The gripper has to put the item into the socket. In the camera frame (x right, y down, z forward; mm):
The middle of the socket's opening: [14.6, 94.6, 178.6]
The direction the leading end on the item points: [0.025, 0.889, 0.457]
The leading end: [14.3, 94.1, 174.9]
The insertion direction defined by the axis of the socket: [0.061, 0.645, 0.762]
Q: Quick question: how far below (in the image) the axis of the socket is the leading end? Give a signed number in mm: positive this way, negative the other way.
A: 2
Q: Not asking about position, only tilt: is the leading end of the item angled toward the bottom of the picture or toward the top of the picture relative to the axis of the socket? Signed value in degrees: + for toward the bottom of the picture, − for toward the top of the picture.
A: 23
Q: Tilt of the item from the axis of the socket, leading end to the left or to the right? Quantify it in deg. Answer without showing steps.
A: 2° left
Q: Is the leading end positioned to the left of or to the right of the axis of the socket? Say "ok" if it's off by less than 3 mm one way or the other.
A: ok
